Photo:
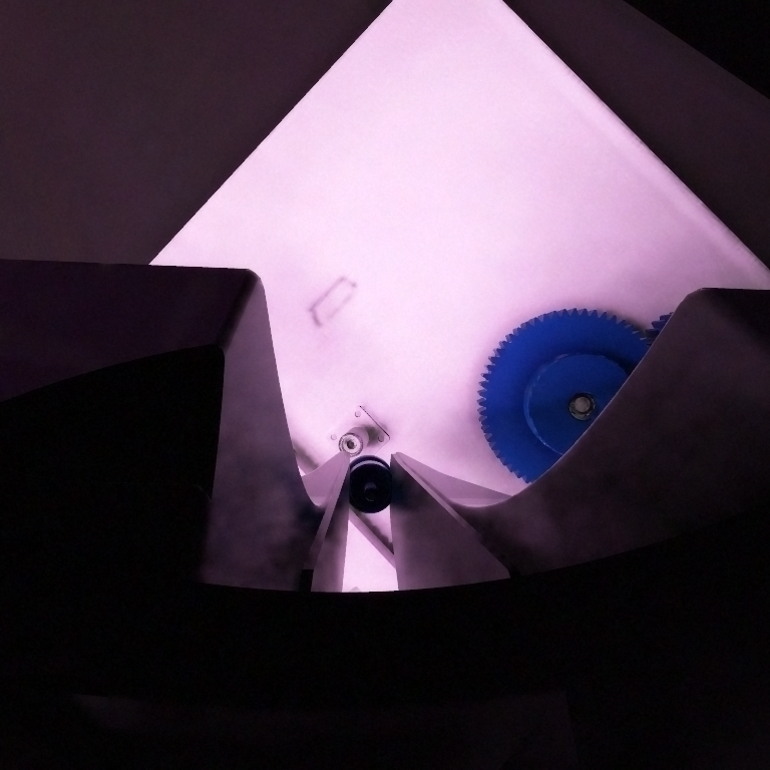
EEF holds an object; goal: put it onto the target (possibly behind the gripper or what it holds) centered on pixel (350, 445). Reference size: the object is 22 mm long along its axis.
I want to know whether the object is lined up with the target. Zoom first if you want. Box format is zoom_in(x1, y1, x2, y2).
zoom_in(300, 390, 450, 540)
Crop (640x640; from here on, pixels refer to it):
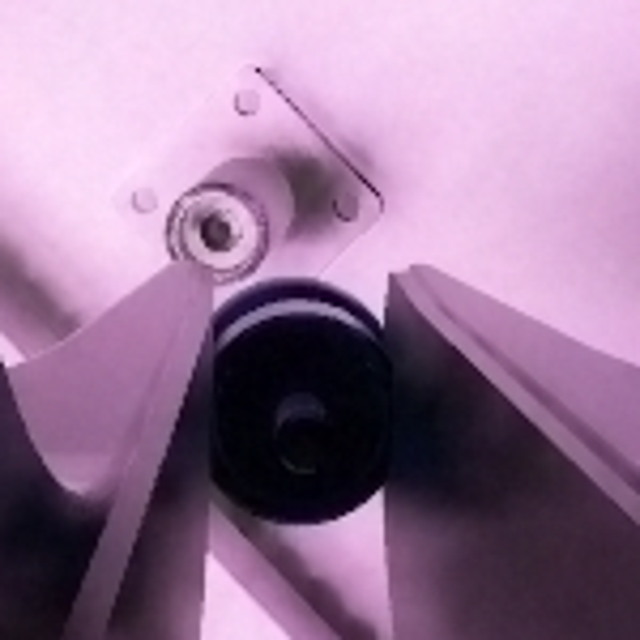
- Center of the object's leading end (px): (292, 379)
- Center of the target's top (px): (215, 236)
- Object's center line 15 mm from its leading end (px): (301, 421)
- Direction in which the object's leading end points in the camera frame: [-0.07, 0.02, 1.00]
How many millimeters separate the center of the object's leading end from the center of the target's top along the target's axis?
Can't tell exactly when looking along the axis: roughly 23 to 41 mm. A look from the side would help.
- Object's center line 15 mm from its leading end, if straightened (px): (257, 442)
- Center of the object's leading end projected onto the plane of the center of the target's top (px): (339, 292)
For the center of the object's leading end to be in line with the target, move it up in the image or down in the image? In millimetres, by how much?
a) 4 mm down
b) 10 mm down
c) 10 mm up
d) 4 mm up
d
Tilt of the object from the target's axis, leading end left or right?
Left
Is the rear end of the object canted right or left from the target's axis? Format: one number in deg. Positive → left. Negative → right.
-9.8
